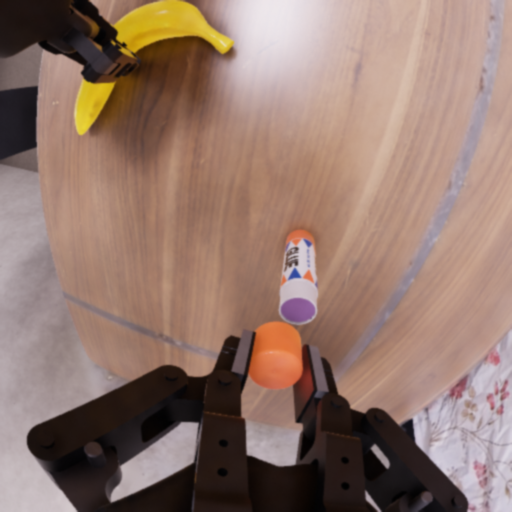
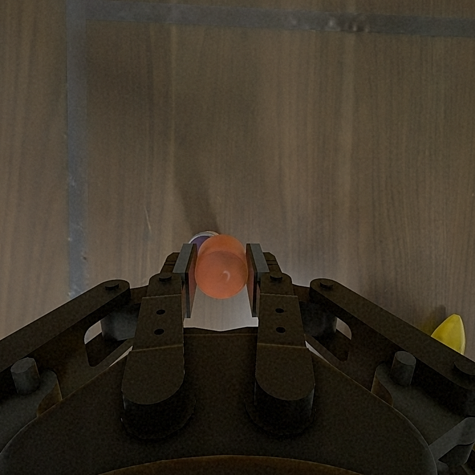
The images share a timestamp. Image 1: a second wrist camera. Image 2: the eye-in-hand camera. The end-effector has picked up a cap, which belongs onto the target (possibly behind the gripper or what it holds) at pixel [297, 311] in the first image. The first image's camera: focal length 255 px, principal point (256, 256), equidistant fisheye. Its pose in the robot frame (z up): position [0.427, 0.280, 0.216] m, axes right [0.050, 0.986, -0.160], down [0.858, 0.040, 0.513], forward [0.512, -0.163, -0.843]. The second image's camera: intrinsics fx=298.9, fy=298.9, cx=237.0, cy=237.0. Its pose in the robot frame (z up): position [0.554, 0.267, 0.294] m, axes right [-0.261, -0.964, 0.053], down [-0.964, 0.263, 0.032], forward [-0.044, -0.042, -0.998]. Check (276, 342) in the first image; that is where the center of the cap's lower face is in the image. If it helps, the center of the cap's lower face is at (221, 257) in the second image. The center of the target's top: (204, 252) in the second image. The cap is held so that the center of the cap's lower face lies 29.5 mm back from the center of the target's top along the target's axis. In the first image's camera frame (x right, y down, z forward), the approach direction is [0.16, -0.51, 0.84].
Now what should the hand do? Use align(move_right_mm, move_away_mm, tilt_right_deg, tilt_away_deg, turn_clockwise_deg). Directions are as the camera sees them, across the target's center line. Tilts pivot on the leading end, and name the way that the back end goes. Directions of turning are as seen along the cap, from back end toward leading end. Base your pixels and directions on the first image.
align(11.2, 3.0, -4, 14, 0)
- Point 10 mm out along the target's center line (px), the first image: (297, 322)
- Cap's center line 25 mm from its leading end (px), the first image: (274, 372)
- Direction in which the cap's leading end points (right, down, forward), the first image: [0.09, -0.29, 0.95]
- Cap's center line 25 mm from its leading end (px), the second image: (221, 275)
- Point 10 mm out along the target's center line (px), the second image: (203, 254)
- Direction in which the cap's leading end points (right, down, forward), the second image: [-0.04, -0.29, 0.96]
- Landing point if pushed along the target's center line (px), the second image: (221, 253)
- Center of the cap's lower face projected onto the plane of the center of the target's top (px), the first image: (280, 306)
